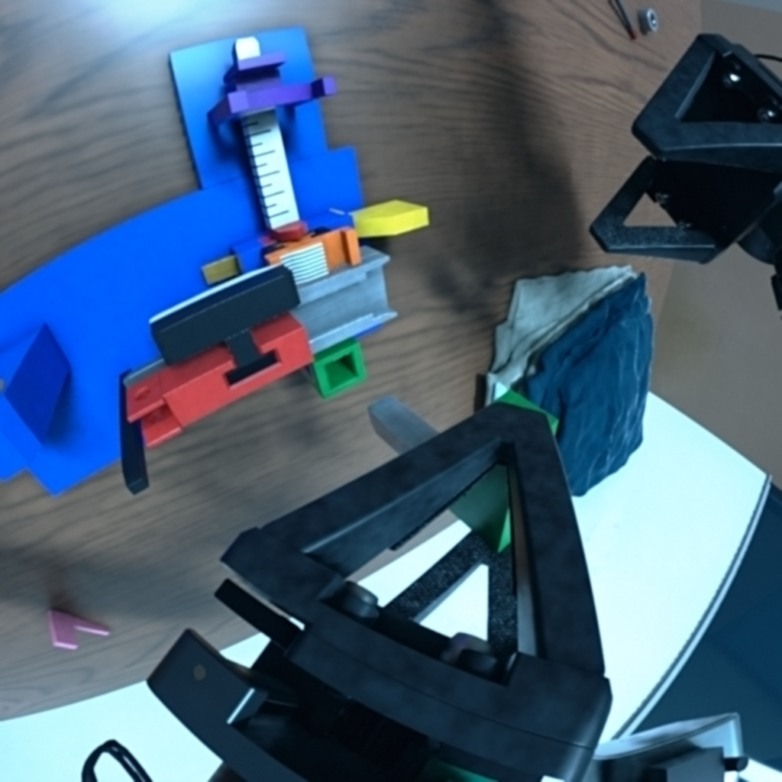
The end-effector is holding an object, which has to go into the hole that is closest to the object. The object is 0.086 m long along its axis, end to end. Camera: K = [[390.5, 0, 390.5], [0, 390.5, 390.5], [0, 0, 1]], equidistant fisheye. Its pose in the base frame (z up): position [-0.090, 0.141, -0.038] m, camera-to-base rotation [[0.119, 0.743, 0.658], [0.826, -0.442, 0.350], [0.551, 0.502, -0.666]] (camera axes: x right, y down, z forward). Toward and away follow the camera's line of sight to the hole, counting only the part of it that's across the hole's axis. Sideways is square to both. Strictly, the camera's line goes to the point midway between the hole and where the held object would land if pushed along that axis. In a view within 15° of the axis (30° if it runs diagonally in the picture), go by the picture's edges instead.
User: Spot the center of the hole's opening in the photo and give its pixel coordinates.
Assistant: (341, 371)

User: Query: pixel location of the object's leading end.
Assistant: (378, 409)

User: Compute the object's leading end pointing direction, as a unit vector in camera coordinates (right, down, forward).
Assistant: [-0.60, -0.47, 0.64]

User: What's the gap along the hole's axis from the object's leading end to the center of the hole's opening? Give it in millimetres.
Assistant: 27.4 mm

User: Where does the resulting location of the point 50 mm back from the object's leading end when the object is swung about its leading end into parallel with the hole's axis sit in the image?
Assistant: (444, 475)

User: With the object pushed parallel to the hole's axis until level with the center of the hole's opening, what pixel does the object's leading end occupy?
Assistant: (350, 381)

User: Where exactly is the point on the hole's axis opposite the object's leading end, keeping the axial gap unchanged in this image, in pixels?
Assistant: (368, 399)

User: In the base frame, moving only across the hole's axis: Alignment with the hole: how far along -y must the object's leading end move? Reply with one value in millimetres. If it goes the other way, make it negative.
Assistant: 3.6

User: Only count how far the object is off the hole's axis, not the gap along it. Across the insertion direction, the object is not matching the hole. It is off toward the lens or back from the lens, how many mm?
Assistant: Back from the lens, 9.2 mm.

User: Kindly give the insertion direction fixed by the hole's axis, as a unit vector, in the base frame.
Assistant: [0.00, 0.00, -1.00]

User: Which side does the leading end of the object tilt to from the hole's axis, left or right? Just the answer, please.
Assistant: left

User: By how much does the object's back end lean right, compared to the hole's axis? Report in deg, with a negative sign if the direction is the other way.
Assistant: 3

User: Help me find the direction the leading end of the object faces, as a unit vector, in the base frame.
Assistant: [0.00, -0.06, -1.00]
